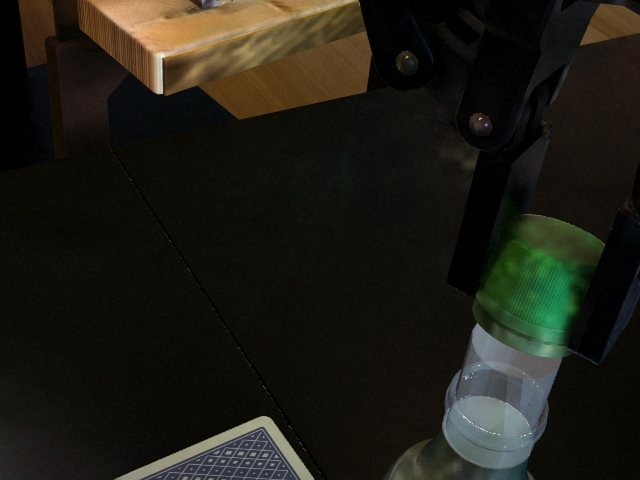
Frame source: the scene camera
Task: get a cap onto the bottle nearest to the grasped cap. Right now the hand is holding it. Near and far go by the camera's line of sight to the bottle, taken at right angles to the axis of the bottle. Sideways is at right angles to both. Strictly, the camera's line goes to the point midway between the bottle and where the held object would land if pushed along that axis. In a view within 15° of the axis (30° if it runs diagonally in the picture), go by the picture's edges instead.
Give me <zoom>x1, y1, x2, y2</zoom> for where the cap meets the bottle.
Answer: <zoom>430, 200, 630, 400</zoom>
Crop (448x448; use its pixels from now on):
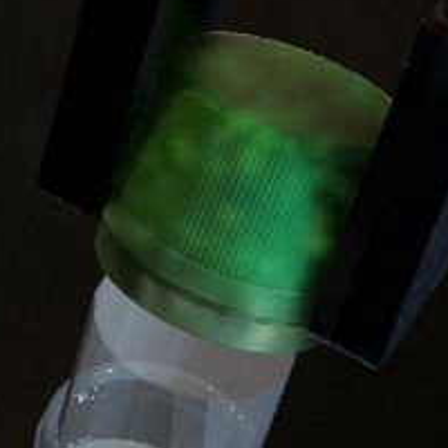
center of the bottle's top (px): (194, 322)
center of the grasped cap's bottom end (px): (212, 282)
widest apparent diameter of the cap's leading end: 255 px
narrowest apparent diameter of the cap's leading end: 111 px
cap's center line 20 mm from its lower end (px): (282, 111)
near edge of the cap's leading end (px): (196, 339)
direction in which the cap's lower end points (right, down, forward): [-0.24, 0.87, 0.44]
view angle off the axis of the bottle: 47°
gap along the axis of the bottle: 5.0 mm
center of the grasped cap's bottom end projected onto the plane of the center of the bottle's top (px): (201, 316)
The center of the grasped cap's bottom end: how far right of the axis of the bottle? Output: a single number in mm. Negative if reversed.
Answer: 0.5
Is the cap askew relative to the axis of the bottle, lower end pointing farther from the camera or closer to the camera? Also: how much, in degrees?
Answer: closer, 16°
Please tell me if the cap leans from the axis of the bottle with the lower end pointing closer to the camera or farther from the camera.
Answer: closer
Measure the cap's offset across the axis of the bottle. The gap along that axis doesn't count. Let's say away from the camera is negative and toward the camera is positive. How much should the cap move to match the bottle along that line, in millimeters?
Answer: +1.2 mm
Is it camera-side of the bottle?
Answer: No.
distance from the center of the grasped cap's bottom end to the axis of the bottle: 1.3 mm
